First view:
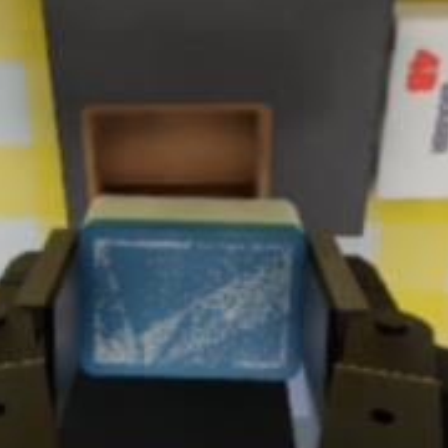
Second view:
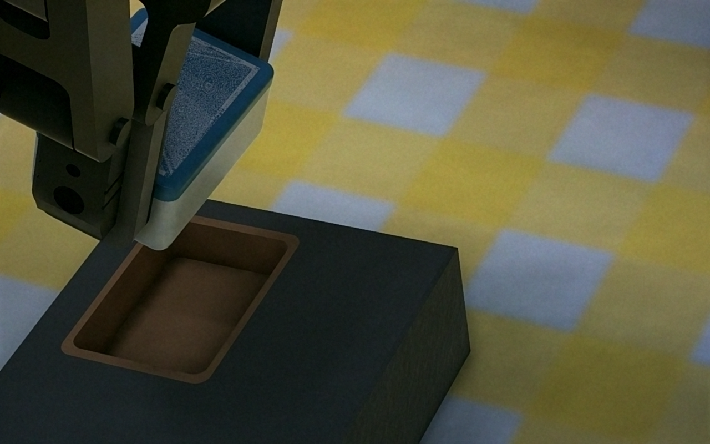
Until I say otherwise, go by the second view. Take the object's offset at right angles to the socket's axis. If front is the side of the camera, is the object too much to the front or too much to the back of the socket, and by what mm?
Too much to the front, 3.9 mm.
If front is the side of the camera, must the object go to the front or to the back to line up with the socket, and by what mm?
To the back, 3.9 mm.
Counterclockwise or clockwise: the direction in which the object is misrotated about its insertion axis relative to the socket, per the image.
clockwise
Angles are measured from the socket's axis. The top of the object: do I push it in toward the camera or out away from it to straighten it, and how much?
Out away from the camera, 11 degrees
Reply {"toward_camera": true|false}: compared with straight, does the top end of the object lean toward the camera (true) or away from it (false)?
{"toward_camera": true}
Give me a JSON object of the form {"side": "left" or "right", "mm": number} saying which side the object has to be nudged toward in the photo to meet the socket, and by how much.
{"side": "right", "mm": 0.7}
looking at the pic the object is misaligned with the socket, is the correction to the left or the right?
to the right
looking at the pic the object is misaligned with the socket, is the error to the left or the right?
to the left
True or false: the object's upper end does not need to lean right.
true
